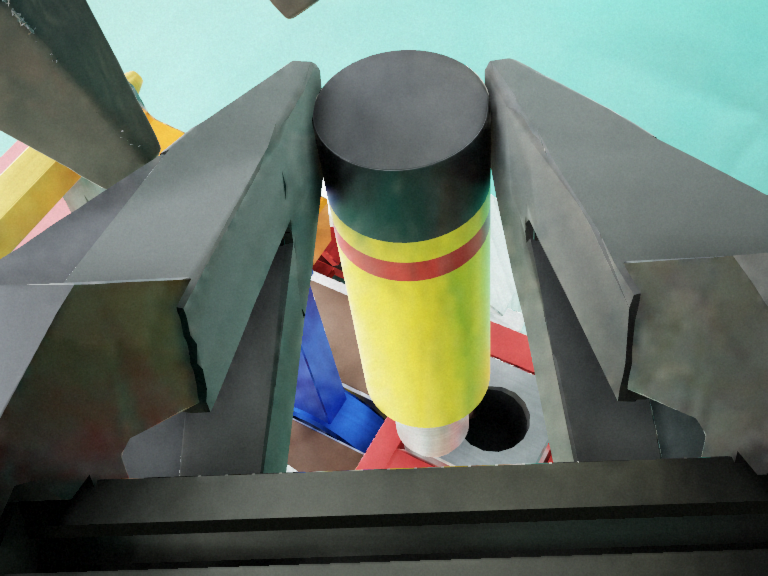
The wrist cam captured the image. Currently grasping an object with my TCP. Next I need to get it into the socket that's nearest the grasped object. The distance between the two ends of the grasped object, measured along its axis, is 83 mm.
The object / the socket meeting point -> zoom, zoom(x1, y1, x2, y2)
zoom(270, 226, 620, 576)
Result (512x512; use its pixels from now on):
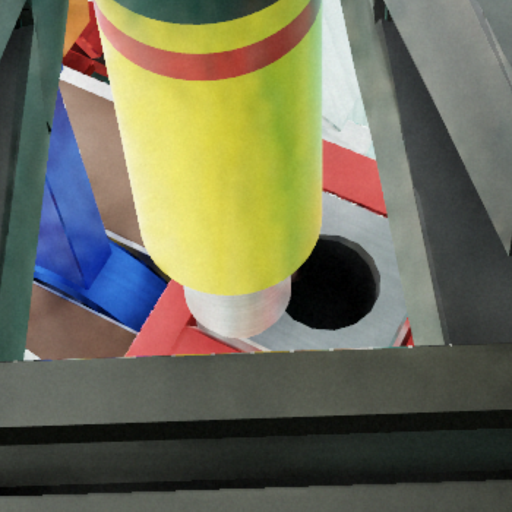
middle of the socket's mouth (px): [326, 281]
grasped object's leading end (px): [238, 299]
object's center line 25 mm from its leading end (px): [228, 197]
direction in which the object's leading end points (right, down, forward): [0.09, 0.60, 0.79]
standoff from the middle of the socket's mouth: 6.8 mm
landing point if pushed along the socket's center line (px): [242, 320]

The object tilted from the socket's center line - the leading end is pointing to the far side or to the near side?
near side

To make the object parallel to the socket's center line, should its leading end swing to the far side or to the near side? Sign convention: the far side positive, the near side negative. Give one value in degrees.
3

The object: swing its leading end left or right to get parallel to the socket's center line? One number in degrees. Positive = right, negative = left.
1

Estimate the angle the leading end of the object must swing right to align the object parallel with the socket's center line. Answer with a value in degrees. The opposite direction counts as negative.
1

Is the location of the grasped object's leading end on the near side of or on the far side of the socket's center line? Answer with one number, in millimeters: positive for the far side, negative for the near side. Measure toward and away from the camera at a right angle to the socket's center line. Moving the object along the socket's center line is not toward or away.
-4.9

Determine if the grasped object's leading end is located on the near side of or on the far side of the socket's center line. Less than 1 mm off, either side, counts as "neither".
near side
